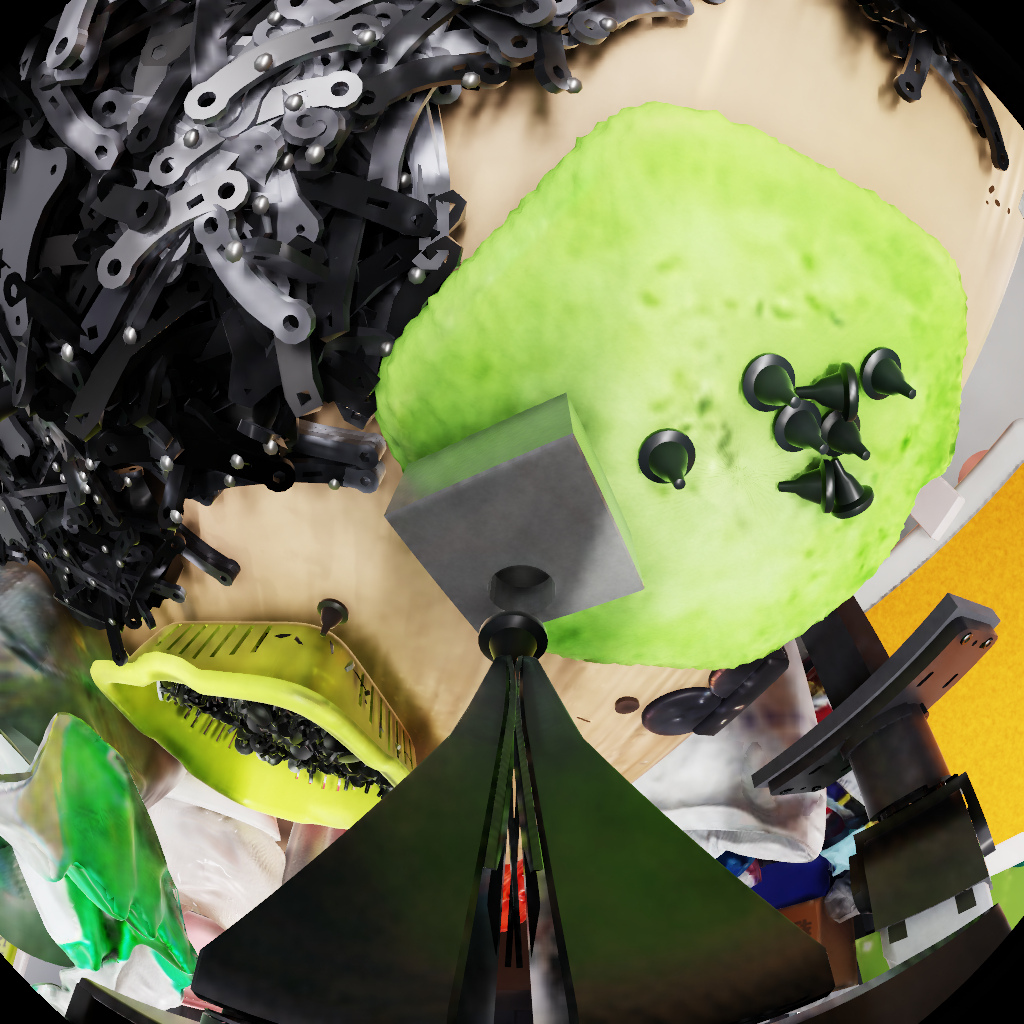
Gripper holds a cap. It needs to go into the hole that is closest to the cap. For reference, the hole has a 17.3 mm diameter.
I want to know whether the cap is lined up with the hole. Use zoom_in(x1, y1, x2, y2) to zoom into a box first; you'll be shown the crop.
zoom_in(460, 540, 610, 690)
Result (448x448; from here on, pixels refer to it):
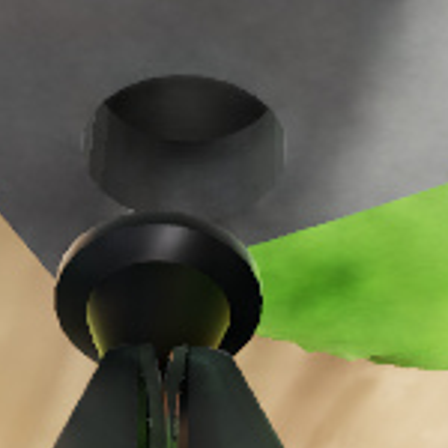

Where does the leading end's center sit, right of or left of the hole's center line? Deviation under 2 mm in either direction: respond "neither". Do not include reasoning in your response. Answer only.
neither

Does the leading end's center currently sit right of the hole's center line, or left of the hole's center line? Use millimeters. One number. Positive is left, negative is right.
2

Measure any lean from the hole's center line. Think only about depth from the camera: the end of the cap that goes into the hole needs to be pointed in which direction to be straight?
Toward the camera

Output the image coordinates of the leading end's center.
x=159, y=282

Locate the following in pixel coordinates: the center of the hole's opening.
x=184, y=152

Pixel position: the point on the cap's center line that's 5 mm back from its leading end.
x=157, y=326

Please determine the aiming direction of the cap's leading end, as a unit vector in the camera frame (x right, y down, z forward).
[0.03, -0.43, 0.90]

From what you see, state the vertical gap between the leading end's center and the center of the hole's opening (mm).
15 mm

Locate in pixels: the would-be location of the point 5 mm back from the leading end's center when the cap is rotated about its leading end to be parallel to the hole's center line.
x=156, y=333

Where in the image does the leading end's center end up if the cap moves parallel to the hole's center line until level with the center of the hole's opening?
x=166, y=152
